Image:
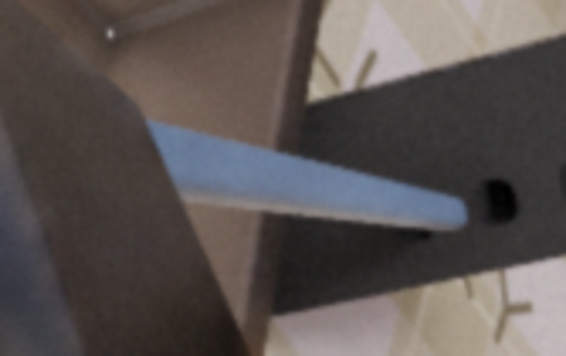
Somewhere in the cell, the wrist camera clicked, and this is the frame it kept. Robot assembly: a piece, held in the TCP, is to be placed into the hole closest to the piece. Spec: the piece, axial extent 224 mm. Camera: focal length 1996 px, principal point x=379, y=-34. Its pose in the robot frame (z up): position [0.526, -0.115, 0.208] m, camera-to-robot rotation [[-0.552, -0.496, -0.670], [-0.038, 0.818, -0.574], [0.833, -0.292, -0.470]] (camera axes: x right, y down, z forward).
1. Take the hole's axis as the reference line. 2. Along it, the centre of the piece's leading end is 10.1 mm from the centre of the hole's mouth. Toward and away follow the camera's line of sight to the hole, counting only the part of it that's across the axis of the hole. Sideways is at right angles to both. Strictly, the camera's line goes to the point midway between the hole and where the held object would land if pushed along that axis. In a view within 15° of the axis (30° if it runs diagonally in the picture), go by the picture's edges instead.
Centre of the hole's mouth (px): x=495, y=202
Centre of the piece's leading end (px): x=452, y=214
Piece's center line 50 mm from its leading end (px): x=353, y=196
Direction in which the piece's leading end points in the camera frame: [0.29, 0.16, 0.94]
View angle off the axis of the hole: 27 deg
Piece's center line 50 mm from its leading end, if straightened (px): x=285, y=295
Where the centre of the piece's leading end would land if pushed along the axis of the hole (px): x=480, y=200
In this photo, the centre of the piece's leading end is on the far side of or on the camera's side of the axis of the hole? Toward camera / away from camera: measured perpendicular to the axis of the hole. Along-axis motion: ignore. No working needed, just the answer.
Far side
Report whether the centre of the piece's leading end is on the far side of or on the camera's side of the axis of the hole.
Far side
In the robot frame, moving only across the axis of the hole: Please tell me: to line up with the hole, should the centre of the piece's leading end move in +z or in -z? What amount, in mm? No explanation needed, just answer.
+z, 2.3 mm
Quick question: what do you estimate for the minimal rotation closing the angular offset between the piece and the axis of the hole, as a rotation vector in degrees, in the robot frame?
[-9, 12, 11]
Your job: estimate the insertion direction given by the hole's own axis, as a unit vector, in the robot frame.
[-0.80, -0.60, 0.00]
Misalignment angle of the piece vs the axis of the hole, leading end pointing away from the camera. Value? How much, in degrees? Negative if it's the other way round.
16
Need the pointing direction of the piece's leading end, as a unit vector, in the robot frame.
[-0.87, -0.42, -0.25]
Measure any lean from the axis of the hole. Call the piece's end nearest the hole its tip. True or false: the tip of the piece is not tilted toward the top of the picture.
True
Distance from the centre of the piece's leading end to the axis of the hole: 2.5 mm
